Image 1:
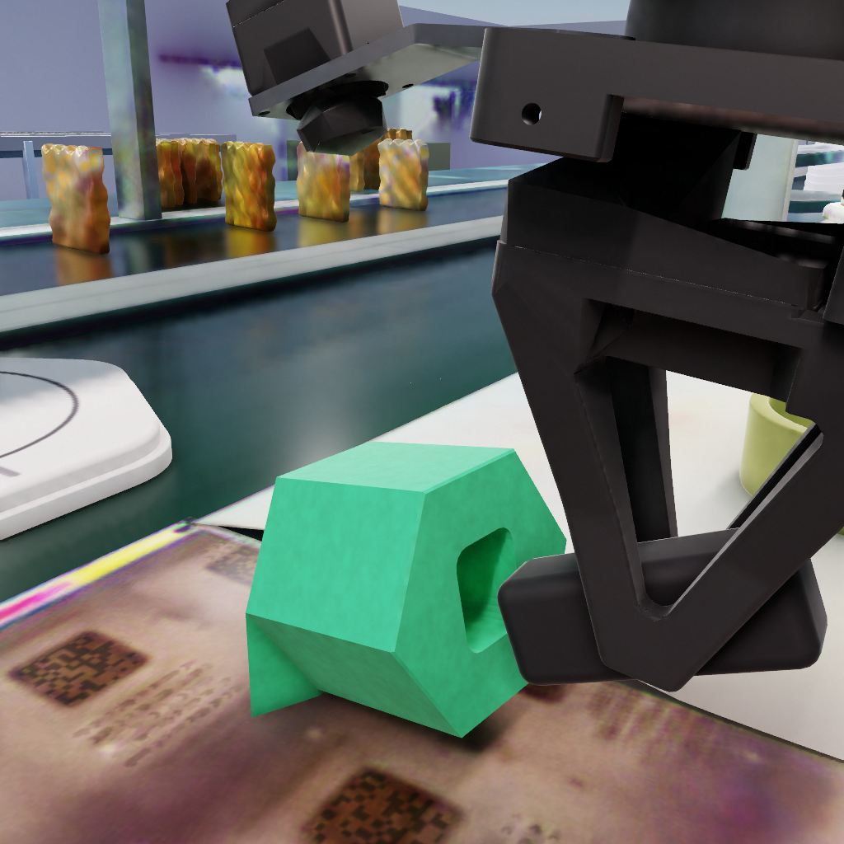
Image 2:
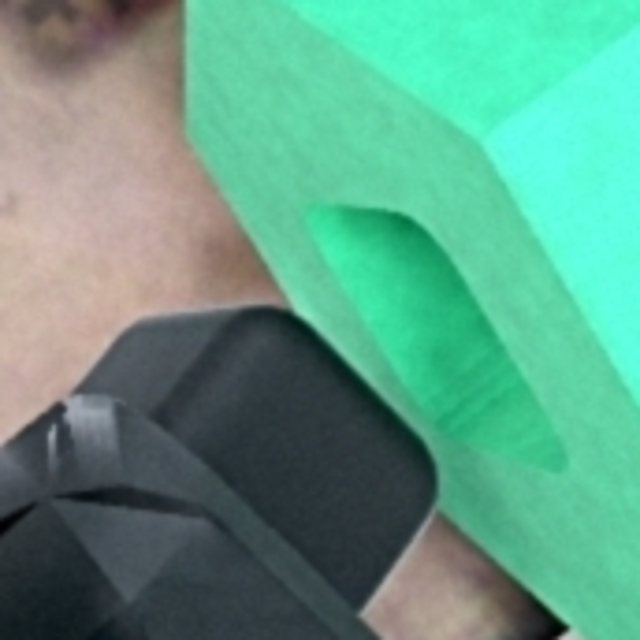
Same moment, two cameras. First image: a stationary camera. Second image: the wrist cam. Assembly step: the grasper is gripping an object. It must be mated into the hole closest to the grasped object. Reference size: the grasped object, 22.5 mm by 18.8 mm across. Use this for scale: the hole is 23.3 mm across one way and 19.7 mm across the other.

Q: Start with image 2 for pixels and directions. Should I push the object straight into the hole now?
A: Not yet. Swing the object's rear end 15° toward the top of the picture and 7° away from the viewer, pivoting on its leading end. Shift the object 2.5 mm toward the bottom of the picture and 5.3 mm toward the viewer. Then slide it straight in.
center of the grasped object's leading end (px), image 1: (520, 622)
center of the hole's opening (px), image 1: (490, 589)
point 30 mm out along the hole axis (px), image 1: (616, 612)
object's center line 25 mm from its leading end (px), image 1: (634, 609)
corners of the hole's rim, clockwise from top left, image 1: (453, 554), (510, 521), (524, 620), (470, 660)
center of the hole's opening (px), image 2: (429, 333)
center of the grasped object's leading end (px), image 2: (302, 379)
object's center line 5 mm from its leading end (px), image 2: (257, 438)
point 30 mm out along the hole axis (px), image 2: (48, 619)
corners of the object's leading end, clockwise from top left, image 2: (148, 299), (291, 283), (469, 467), (312, 464)
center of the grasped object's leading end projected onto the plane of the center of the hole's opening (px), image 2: (389, 315)
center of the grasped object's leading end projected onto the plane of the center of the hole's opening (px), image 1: (492, 616)
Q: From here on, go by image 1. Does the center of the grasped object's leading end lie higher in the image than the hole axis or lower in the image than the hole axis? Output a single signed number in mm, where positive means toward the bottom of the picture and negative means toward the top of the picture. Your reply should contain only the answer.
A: +5.4
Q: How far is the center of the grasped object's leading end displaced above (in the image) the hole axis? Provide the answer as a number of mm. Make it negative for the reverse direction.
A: -5.4
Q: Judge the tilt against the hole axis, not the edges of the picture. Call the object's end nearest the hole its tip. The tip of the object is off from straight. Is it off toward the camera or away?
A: toward
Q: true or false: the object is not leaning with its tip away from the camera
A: true
